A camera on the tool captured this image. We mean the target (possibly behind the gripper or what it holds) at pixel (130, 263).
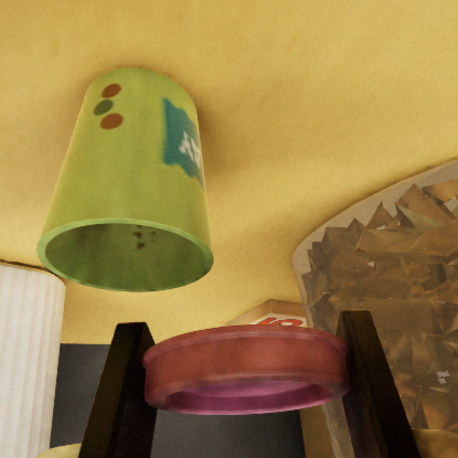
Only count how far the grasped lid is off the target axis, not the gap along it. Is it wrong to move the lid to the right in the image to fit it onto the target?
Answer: Yes
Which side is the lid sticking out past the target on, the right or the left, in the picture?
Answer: right
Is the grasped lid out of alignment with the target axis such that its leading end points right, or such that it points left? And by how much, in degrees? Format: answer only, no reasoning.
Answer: 1° right
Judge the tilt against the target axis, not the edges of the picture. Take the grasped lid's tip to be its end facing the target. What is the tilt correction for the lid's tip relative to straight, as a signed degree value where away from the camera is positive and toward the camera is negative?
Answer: -5°
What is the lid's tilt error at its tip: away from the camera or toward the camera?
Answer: The tip is off by 5° away from the camera.
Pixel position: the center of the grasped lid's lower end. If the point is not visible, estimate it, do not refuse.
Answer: (245, 359)
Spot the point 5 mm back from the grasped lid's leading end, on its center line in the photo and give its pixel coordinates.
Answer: (247, 380)
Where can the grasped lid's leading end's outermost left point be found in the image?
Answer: (143, 360)
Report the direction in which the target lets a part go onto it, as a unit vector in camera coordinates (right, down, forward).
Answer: [-0.06, -0.89, 0.45]
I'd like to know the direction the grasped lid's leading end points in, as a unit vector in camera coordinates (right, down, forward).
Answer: [-0.05, -0.85, 0.52]
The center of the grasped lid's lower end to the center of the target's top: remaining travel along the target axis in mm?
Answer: 27 mm
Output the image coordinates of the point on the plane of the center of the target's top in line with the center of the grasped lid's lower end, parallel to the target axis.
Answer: (239, 261)
